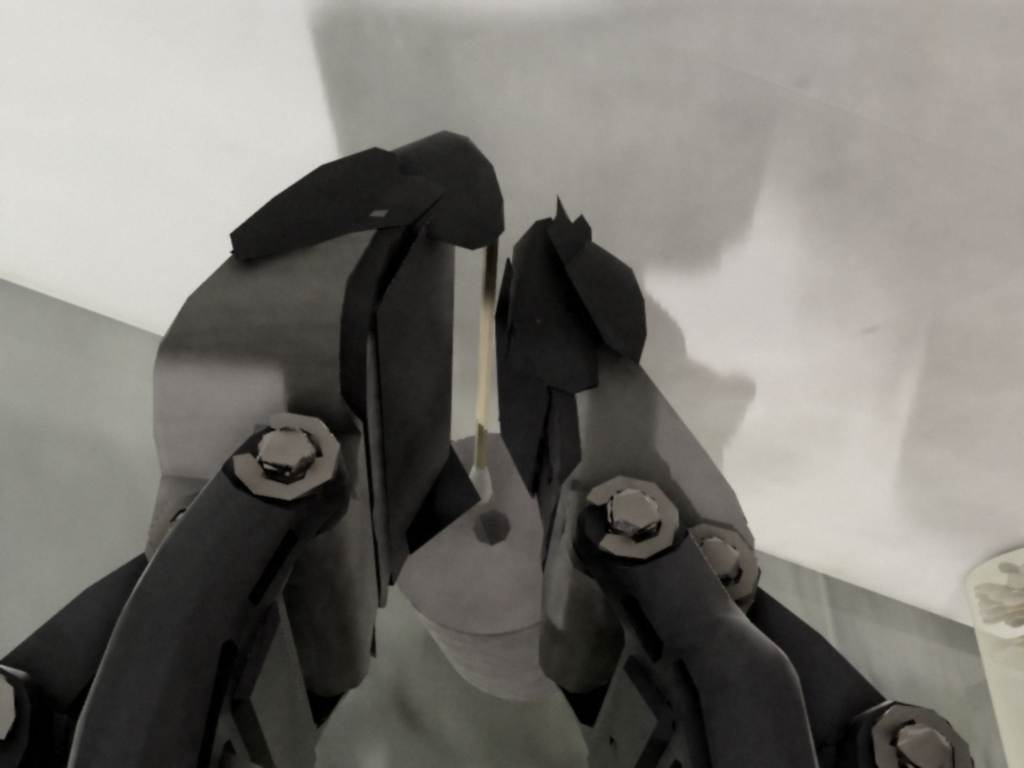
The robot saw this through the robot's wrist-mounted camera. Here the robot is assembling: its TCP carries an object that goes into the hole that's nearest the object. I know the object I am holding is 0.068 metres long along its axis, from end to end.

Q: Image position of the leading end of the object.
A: [477, 509]
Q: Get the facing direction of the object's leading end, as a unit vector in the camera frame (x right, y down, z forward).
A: [-0.06, 0.68, 0.73]
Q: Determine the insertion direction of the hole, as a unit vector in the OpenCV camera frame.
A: [0.12, 0.50, 0.86]
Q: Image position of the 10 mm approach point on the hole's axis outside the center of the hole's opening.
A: [484, 505]
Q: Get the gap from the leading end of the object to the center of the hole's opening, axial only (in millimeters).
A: 1 mm
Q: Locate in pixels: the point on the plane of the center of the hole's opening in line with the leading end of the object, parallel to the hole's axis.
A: [478, 511]
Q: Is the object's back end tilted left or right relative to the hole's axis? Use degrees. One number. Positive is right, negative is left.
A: 14
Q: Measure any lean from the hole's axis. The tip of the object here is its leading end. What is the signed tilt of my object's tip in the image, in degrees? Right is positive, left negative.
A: -14°
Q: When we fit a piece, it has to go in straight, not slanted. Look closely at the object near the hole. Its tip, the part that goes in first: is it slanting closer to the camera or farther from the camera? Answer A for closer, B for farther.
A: A
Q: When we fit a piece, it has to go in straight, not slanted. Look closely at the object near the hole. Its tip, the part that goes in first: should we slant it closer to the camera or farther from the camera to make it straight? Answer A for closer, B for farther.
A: B
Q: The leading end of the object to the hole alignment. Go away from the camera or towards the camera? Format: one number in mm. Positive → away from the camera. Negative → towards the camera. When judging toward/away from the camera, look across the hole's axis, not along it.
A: -4
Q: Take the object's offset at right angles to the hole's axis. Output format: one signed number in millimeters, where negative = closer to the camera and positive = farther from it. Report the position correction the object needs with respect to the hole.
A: -4
